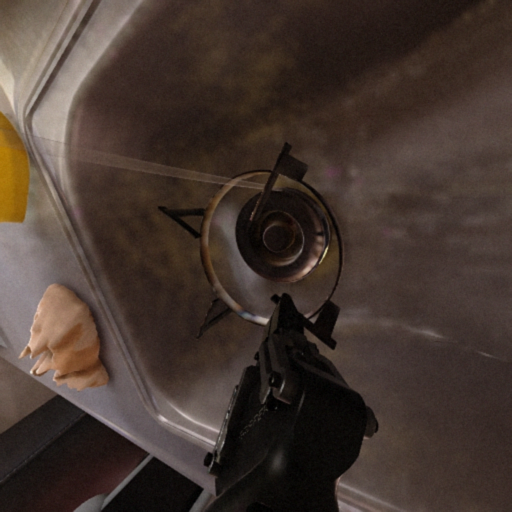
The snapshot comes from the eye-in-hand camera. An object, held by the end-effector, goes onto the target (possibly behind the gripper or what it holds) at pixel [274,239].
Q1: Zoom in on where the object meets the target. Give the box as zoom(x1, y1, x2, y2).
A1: zoom(160, 150, 380, 370)
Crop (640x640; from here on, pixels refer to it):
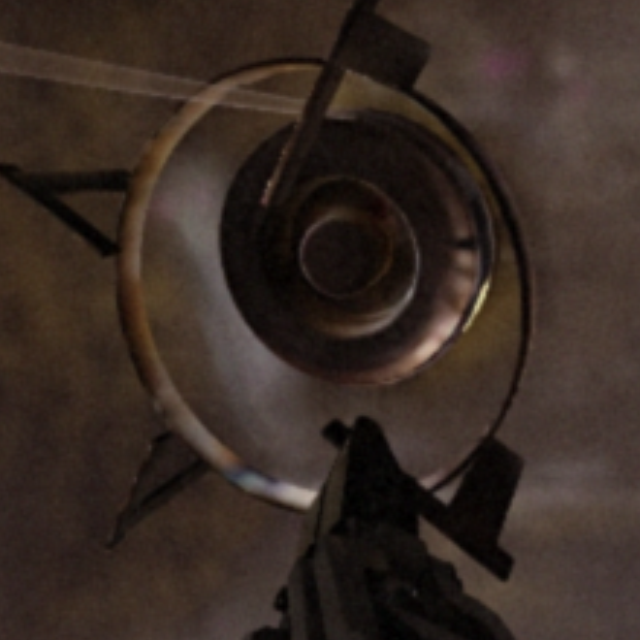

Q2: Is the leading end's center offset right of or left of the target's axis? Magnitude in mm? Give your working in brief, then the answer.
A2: Leading end at (300, 296), target at (333, 260)
Gap along the axis ≈ 56.7 mm
Pushed straight on, it lands at (349, 264)
Its miss has a component of 16.4 px right
Scale that way ≈ 1.86 px/mm
Offset = 16.4 / 1.86 = 8.8 mm
Answer: right, 8.8 mm

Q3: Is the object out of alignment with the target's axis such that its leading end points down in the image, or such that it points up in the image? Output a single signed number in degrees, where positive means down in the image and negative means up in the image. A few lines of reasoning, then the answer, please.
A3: Leading end at (300, 296)
50 mm back along its center line: (233, 324)
If it were straight, that would be at (238, 337)
The difference has a component of 12.2 px up in the image
At about 2.63 px/mm, that's 12.2 / 2.63 = 4.6 mm
Its back end leans asin(4.6 / 50) = 5° that way, so its leading end points down in the image
Answer: 5
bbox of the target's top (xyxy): [239, 147, 443, 362]
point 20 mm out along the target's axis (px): (317, 269)
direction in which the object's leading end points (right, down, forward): [0.50, -0.21, 0.84]
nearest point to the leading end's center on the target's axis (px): (282, 291)
